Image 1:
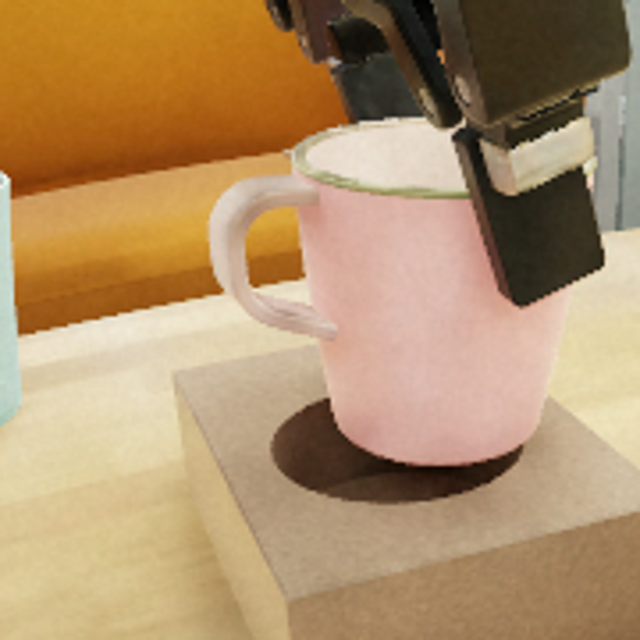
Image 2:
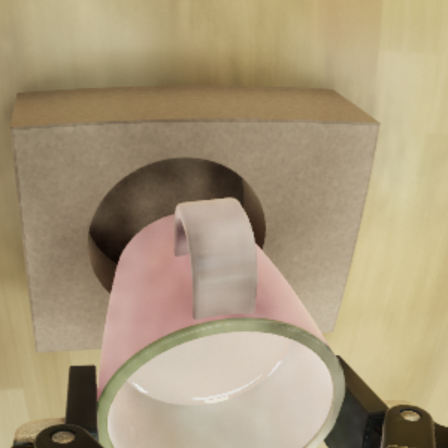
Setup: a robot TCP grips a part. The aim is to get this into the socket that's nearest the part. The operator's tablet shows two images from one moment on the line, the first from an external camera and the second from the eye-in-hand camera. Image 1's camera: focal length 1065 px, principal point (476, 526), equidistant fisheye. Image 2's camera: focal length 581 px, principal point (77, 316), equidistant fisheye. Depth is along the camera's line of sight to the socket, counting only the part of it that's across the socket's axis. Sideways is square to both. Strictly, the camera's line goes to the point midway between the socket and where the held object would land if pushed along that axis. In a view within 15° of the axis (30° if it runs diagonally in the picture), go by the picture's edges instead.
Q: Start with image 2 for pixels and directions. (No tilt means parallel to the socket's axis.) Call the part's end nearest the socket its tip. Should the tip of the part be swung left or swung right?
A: It should be swung left.

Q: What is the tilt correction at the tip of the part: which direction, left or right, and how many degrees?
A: Left, 3°

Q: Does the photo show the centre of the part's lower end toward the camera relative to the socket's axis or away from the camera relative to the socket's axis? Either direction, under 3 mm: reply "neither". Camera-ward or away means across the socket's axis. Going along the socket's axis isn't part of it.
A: away

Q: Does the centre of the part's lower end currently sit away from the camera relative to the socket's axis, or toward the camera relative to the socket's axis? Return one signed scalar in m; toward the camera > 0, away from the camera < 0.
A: -0.0121

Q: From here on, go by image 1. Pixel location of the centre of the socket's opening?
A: (397, 438)

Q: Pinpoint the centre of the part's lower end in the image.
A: (436, 416)

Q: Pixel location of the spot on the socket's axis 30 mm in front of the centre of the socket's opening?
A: (393, 320)

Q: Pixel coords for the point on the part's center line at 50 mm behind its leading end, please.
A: (441, 219)

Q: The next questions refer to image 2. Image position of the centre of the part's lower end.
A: (187, 273)

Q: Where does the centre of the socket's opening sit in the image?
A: (178, 242)

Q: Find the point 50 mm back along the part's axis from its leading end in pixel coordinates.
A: (213, 377)

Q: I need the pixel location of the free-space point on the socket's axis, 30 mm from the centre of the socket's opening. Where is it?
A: (197, 294)

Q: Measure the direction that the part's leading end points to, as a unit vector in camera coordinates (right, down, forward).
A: [0.01, -0.63, 0.78]

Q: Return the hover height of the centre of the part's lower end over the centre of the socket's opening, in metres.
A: 0.0017 m

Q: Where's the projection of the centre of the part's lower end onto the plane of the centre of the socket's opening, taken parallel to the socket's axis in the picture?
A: (186, 270)

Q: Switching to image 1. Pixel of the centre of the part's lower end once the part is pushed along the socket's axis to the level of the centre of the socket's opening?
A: (437, 423)

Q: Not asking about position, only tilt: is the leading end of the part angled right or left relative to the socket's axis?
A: left
